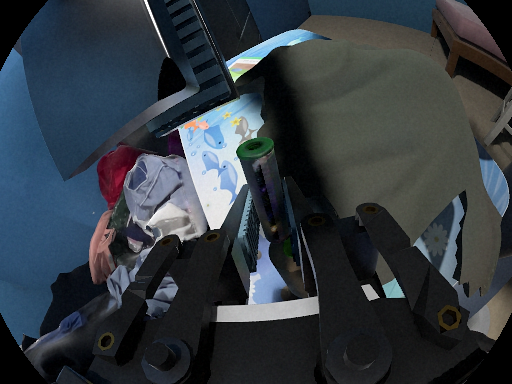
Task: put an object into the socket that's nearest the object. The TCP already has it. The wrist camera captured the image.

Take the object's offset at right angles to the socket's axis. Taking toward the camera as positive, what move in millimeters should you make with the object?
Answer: 7 mm
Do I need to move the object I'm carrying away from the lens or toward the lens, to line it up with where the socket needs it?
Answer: I need to move it toward the lens.
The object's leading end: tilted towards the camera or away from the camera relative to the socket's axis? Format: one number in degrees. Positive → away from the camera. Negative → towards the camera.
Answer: +5.8
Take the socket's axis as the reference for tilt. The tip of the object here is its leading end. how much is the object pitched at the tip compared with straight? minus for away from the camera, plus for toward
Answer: -5.8°
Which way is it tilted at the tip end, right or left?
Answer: left
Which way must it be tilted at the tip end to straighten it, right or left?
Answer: right
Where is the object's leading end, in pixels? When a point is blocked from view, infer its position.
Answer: (277, 233)
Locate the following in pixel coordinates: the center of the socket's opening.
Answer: (295, 245)
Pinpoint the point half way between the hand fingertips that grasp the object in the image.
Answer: (270, 198)
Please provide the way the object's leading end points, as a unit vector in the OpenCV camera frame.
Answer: [0.22, 0.75, 0.62]
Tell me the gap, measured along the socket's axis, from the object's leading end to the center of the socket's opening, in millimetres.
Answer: 12 mm
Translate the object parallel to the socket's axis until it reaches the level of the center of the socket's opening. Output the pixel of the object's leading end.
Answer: (282, 243)
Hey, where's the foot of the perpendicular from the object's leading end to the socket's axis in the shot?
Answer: (291, 235)
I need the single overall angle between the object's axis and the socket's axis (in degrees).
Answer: 10.3 deg
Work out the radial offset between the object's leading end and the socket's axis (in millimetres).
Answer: 11 mm
